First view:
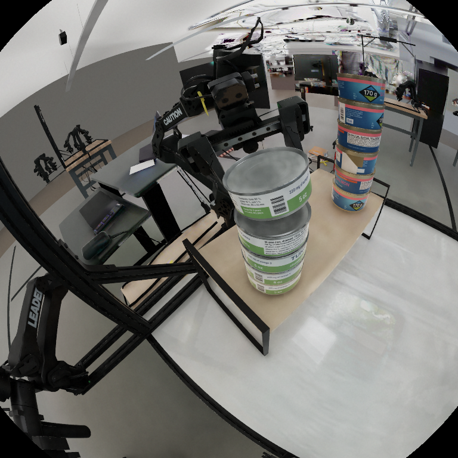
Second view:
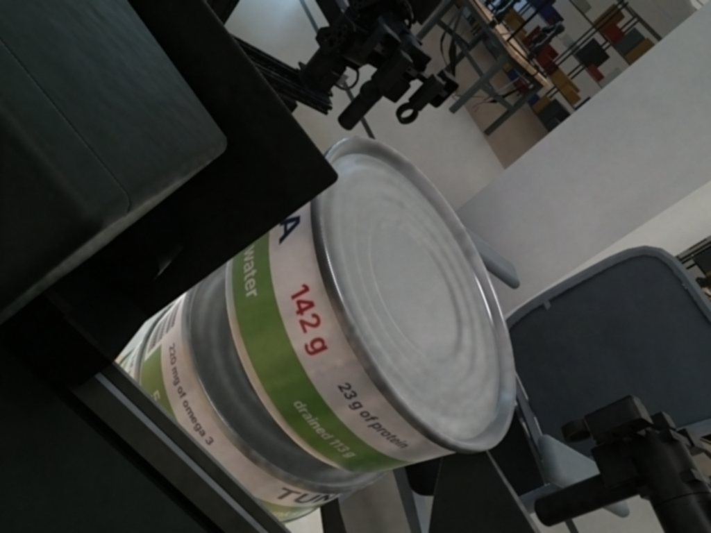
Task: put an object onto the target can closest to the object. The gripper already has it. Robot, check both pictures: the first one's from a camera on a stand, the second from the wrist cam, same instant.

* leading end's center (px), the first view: (273, 194)
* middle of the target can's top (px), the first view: (272, 208)
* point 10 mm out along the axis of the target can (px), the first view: (271, 201)
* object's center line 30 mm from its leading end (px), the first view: (265, 170)
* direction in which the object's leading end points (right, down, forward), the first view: [0.37, 0.68, 0.63]
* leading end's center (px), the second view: (334, 327)
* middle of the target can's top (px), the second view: (312, 351)
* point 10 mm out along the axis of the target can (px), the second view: (331, 335)
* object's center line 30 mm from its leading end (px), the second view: (417, 287)
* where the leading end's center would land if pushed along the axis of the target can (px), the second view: (302, 352)
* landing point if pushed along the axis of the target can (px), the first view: (273, 206)

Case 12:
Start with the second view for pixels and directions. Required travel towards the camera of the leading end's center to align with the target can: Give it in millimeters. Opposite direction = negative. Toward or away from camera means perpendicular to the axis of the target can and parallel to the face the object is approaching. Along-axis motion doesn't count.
-4

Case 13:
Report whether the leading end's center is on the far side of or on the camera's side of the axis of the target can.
camera's side

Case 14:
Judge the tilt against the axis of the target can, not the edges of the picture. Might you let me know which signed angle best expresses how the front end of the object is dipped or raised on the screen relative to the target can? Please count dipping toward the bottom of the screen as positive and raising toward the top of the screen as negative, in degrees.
-11°

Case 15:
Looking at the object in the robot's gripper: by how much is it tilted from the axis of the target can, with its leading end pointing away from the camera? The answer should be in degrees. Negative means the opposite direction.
0

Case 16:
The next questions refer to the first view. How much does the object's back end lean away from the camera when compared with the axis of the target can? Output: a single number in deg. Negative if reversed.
1

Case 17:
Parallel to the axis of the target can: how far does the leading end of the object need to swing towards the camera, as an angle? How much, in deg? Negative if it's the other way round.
-1

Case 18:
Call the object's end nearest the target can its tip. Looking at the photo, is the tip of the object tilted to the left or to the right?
To the right.

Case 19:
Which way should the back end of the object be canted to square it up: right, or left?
It should be canted right.

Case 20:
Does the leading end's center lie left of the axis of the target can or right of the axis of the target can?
right

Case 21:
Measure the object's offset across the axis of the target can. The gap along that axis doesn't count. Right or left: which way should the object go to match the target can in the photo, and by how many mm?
Left, 2 mm
